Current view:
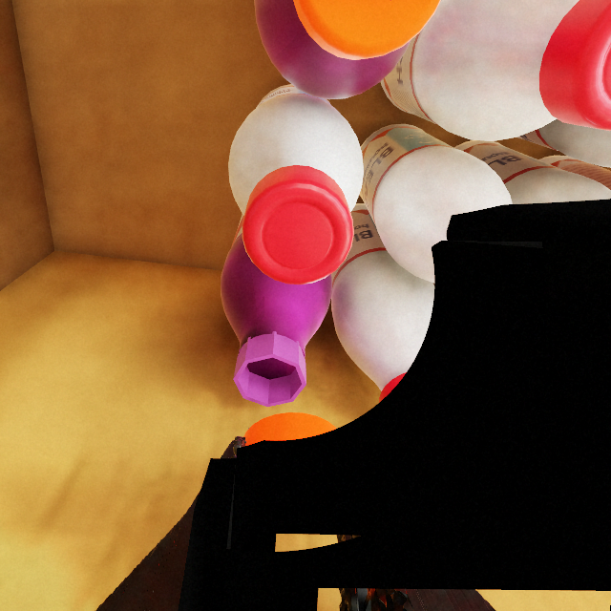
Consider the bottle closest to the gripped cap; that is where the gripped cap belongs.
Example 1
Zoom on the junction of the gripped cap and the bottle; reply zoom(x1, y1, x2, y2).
zoom(220, 340, 410, 530)
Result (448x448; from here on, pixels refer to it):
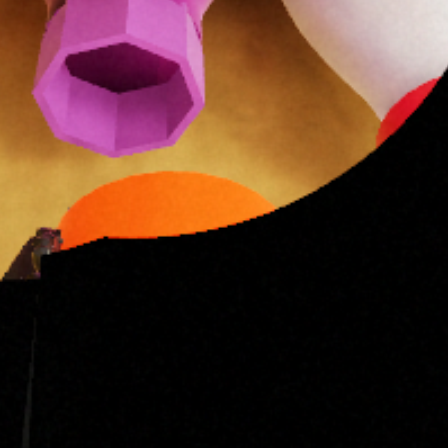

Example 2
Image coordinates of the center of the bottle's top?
[119, 99]

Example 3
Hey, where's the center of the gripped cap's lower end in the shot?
[172, 250]

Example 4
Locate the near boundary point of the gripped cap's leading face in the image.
[177, 170]

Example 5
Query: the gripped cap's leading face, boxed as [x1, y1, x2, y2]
[53, 171, 291, 319]

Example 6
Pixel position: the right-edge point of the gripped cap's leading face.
[290, 253]

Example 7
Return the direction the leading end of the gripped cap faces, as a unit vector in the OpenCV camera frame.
[-0.02, -0.56, 0.83]

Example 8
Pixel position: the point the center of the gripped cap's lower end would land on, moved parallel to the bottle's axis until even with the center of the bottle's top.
[172, 121]

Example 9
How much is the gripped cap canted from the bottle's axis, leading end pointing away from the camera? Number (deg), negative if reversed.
-1

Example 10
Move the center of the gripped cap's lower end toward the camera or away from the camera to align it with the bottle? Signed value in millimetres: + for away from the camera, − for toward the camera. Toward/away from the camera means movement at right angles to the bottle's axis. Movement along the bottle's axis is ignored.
-4.3

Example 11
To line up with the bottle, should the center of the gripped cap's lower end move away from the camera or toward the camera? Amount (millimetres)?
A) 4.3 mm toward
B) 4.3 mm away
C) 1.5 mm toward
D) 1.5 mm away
A
